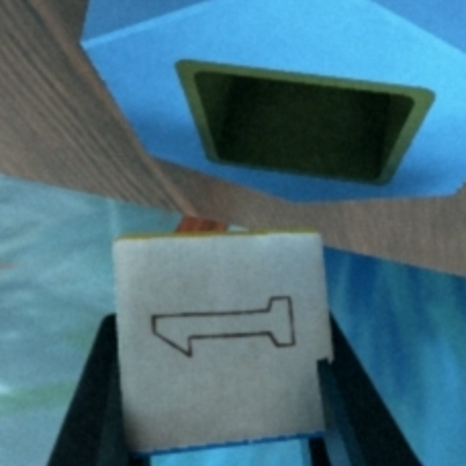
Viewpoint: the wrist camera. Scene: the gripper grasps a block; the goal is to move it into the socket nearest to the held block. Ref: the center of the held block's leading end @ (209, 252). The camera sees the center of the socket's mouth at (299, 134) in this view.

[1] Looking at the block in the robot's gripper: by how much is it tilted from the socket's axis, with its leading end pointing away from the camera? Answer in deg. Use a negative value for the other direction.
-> -1

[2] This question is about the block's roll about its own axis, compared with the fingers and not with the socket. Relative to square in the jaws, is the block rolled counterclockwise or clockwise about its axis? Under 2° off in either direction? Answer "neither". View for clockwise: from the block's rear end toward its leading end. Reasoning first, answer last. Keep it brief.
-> Across its leading end, its midline runs from (117, 256) to (296, 248)
Square in the fingers, that would run from (118, 258) to (298, 246)
So it's rolled about 7° clockwise
Answer: clockwise

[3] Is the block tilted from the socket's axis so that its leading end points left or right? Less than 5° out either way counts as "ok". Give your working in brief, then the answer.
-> Leading end at (209, 252)
30 mm back along its center line: (223, 431)
If it were straight, that would be at (178, 429)
The difference has a component of 44.2 px right
At about 6.11 px/mm, that's 44.2 / 6.11 = 7.2 mm
Its rear end leans asin(7.2 / 30) = 14° that way, so its leading end points left
Answer: left

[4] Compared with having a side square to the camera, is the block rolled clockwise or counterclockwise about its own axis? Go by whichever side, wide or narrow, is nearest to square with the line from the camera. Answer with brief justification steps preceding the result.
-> Across its leading end, its midline runs from (117, 256) to (296, 248)
Square to the camera, that would run from (119, 258) to (298, 246)
So it's rolled about 7° clockwise
Answer: clockwise

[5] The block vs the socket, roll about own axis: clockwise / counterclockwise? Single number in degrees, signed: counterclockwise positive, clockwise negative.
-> -14

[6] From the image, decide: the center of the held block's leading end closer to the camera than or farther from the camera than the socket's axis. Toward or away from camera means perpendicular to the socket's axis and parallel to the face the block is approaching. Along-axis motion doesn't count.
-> farther
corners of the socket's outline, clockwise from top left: (191, 69), (418, 96), (377, 181), (218, 160)
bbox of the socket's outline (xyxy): [191, 69, 418, 181]
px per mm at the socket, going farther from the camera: 2.8
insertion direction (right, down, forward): [0.16, -0.98, 0.11]
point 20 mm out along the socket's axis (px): (280, 251)
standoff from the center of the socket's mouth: 21.0 mm
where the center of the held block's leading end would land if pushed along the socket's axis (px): (230, 135)
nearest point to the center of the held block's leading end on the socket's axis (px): (279, 257)
